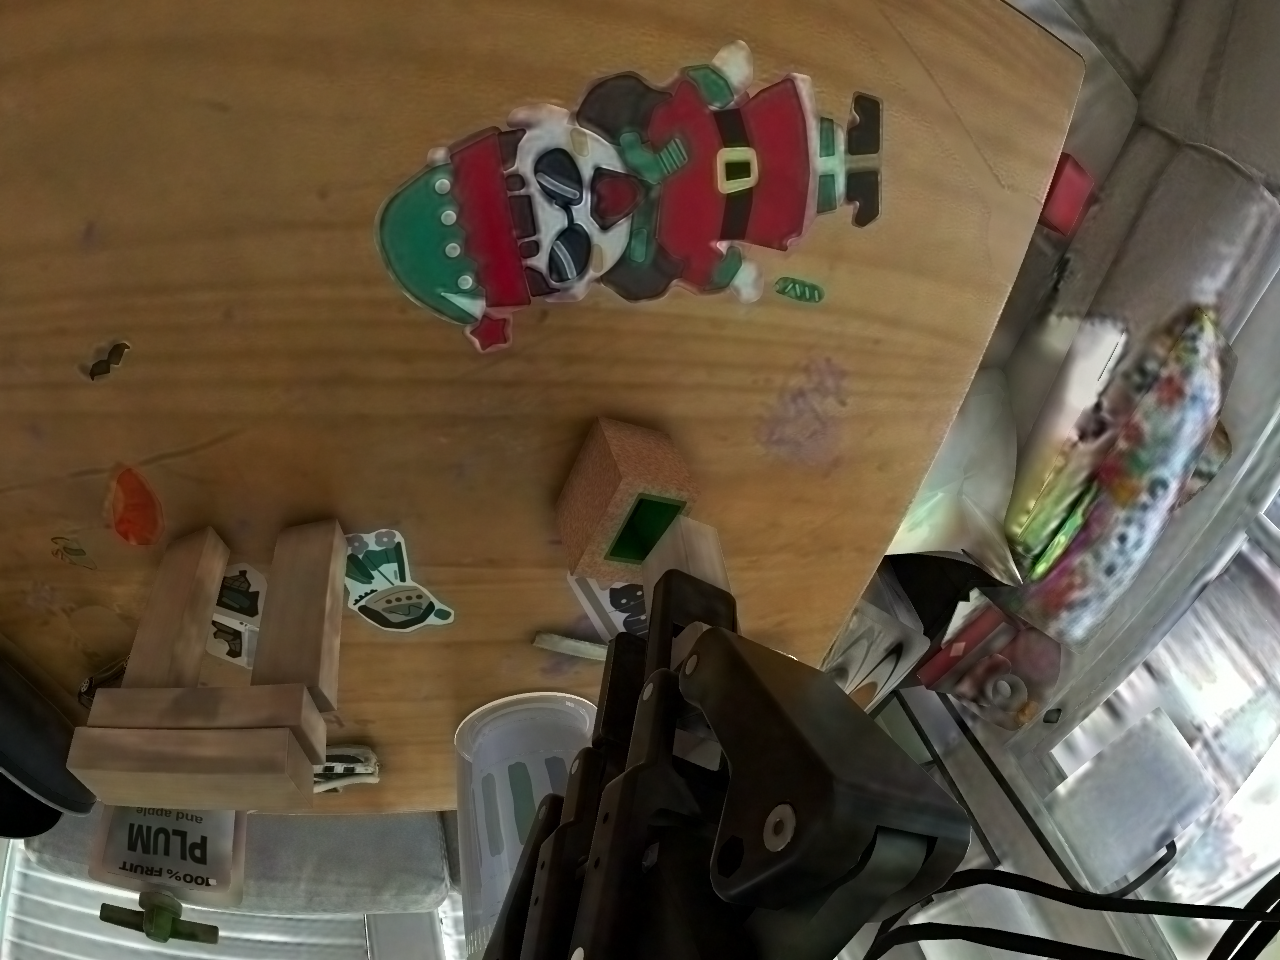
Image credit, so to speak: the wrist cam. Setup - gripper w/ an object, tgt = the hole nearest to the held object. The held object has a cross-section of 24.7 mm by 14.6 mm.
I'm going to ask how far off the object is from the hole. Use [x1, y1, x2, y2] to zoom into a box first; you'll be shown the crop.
[490, 350, 970, 830]
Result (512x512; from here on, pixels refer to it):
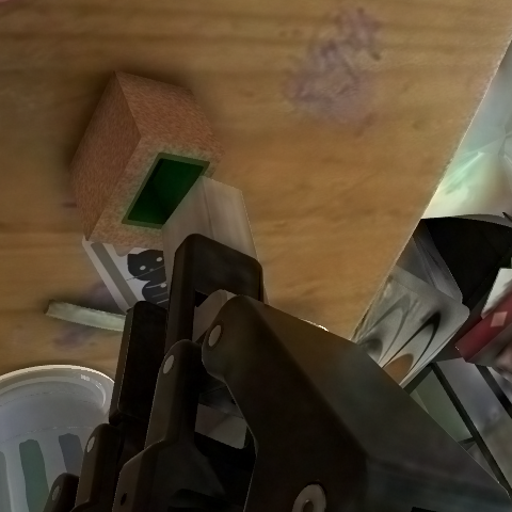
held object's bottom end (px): [200, 209]
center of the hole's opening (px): [164, 193]
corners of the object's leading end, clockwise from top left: [200, 173], [241, 189], [199, 242], [159, 229]
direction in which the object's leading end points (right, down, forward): [-0.08, -0.60, 0.79]
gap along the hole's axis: 12.1 mm
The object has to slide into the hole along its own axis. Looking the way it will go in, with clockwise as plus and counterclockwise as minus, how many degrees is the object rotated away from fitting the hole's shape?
+3°
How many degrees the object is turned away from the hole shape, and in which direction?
3° clockwise
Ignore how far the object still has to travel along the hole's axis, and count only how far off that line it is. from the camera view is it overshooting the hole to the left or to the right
to the right
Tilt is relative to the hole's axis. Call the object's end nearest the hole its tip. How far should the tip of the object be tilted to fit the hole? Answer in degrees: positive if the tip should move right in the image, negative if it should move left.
-10°
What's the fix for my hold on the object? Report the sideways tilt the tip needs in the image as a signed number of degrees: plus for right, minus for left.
-10°
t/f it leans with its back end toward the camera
true
